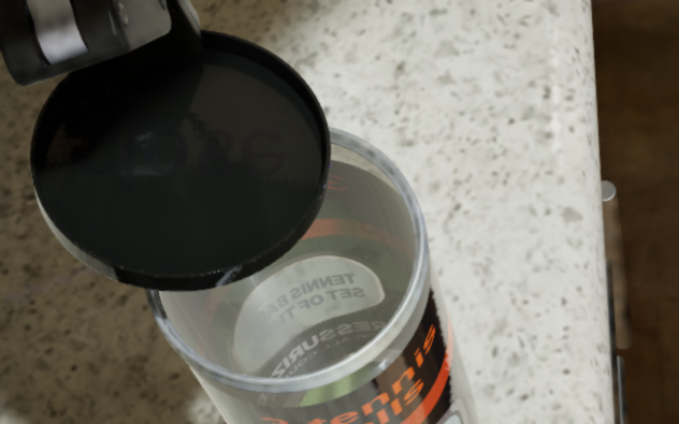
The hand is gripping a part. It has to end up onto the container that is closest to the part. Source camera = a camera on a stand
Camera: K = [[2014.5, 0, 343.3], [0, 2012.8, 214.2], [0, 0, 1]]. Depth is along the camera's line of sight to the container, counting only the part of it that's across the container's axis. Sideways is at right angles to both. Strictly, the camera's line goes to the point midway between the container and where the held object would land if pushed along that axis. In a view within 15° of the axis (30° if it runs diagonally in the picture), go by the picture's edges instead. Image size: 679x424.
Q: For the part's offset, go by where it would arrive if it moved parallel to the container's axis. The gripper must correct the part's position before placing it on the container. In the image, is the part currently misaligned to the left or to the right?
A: To the left

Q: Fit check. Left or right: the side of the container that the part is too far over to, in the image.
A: Left

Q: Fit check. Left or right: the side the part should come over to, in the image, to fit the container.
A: Right

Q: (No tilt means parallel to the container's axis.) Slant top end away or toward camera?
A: toward

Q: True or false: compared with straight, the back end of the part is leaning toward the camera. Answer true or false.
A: false

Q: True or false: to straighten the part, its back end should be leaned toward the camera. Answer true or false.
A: true

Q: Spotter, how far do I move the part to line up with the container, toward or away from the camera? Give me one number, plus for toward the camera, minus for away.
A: +24 mm

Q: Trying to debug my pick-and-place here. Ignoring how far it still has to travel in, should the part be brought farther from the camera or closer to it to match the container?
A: Closer

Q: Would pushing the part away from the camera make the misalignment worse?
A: Yes

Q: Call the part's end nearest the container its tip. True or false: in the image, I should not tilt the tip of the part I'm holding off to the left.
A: True
